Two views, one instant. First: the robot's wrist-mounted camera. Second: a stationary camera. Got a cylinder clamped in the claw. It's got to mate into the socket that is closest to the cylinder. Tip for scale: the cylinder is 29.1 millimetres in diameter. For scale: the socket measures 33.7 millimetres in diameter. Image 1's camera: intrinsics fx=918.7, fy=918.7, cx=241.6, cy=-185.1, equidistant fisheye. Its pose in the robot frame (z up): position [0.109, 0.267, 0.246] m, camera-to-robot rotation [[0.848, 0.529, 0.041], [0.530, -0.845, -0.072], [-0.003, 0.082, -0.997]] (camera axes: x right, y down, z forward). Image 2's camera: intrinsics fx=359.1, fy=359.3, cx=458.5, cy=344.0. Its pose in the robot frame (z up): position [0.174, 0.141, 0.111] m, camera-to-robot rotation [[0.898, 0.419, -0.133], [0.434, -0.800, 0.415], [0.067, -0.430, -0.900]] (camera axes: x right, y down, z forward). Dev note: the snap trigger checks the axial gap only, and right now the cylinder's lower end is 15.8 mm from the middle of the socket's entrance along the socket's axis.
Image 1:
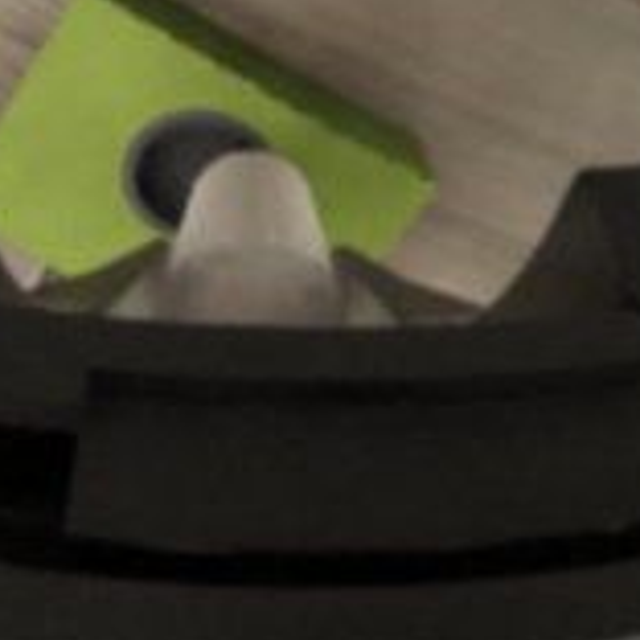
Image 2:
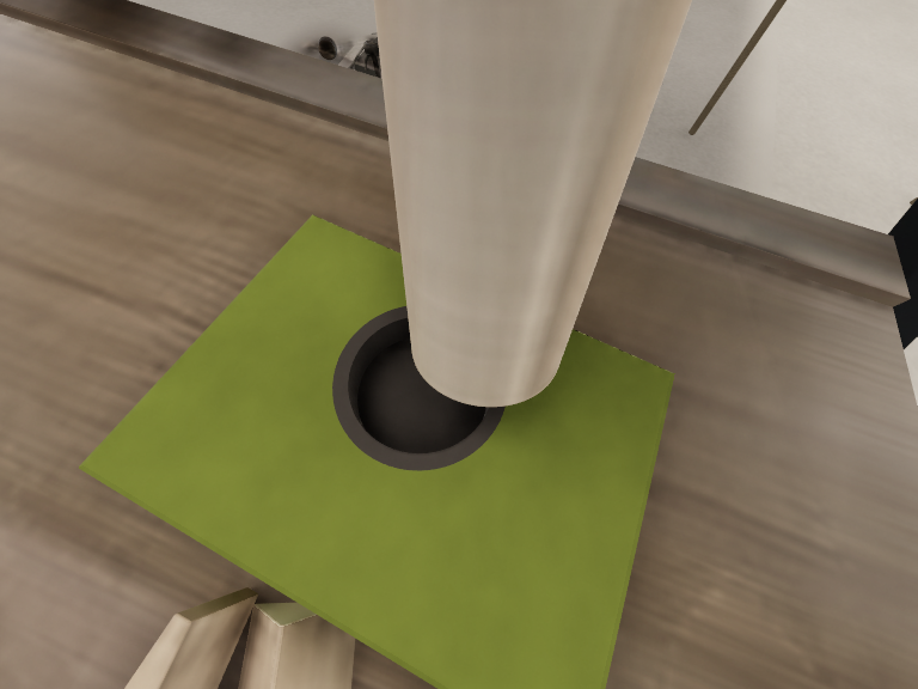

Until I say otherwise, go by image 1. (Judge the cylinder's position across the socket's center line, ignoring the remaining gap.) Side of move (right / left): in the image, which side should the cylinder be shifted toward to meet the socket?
Left
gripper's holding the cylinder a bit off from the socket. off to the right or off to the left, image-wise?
to the right
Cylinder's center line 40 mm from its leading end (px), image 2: [512, 112]
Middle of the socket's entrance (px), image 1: [199, 179]
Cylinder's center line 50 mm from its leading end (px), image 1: [250, 261]
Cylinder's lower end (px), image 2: [485, 344]
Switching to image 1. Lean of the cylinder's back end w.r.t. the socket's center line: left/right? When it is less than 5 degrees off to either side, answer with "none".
none
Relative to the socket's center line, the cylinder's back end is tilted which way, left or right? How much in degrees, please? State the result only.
Left, 1.2 degrees
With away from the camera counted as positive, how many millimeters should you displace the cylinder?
1.0 mm
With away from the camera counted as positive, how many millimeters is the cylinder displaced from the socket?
-1.0 mm
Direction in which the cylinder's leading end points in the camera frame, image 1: [0.01, 0.21, 0.98]
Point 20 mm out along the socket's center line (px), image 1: [196, 217]
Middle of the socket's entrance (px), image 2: [422, 379]
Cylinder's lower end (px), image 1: [250, 208]
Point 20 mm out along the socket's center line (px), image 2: [419, 341]
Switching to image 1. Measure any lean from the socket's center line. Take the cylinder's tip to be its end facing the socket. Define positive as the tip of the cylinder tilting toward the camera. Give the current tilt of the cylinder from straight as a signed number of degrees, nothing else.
-17.0
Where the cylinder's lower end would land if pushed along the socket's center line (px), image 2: [476, 373]
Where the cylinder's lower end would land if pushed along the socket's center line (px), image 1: [250, 178]
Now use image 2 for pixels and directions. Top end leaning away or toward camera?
away
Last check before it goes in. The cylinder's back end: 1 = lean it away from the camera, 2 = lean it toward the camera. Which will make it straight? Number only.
2
